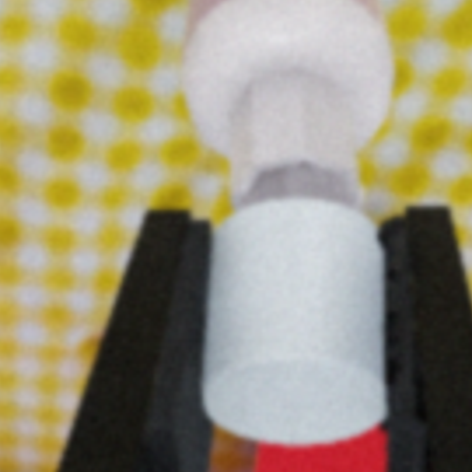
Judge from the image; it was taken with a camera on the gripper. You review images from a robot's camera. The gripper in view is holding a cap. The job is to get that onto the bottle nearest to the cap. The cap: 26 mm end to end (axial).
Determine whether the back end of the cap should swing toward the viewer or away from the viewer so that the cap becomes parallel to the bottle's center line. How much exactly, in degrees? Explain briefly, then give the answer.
If it were straight, the cap would be seen about 45° from end-on
It's seen about 55° from end-on
Its back end leans 55 - 45 = 10° away from the viewer, so its leading end points toward the viewer
Answer: Toward, 10°
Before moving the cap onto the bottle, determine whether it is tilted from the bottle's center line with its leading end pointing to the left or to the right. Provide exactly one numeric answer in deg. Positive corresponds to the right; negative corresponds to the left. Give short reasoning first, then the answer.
Leading end at (298, 249)
20 mm back along its center line: (297, 368)
If it were straight, that would be at (305, 353)
The difference has a component of 9.2 px to the left
At about 7.47 px/mm, that's 9.2 / 7.47 = 1.2 mm
Its back end leans asin(1.2 / 20) = 3° that way, so its leading end points to the right
Answer: 3
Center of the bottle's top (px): (297, 204)
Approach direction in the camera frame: [-0.04, -0.51, 0.86]
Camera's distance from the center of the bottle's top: 17.8 cm
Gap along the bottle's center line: 10.2 mm
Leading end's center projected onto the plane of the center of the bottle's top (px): (295, 203)
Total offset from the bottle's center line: 0.4 mm
